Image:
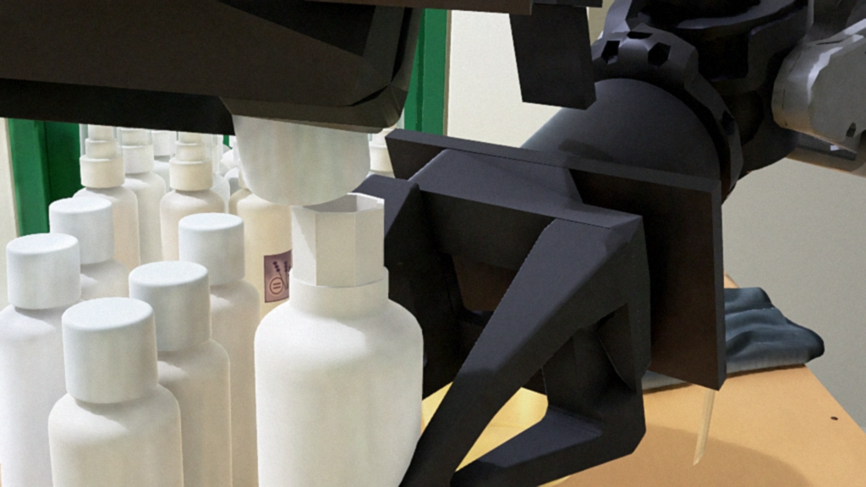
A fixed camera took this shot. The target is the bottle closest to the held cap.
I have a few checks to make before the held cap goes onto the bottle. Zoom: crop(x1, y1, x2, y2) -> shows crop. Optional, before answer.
crop(210, 20, 490, 300)
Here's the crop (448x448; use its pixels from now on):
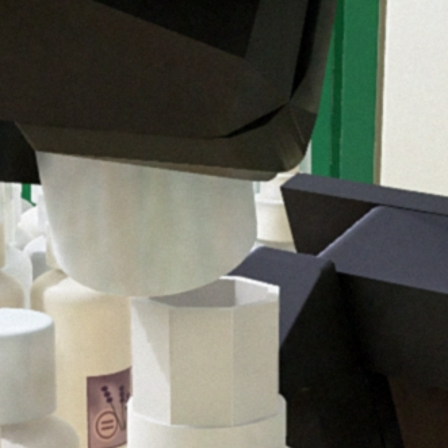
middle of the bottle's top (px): (207, 291)
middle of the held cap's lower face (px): (156, 238)
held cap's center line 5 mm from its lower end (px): (151, 204)
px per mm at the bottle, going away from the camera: 1.8
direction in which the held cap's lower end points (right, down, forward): [0.04, 0.78, 0.62]
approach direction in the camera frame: [-0.03, 0.96, 0.27]
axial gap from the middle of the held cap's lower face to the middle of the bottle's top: 8 mm
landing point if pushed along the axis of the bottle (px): (156, 303)

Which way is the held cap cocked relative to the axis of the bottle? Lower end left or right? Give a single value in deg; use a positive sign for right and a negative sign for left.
6.3

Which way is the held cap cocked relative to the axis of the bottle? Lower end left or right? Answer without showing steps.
right

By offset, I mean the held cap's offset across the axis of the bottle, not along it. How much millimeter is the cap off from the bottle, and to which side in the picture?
6 mm to the left

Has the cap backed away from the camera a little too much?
No

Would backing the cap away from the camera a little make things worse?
No

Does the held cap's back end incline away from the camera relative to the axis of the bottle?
no
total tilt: 23.0°
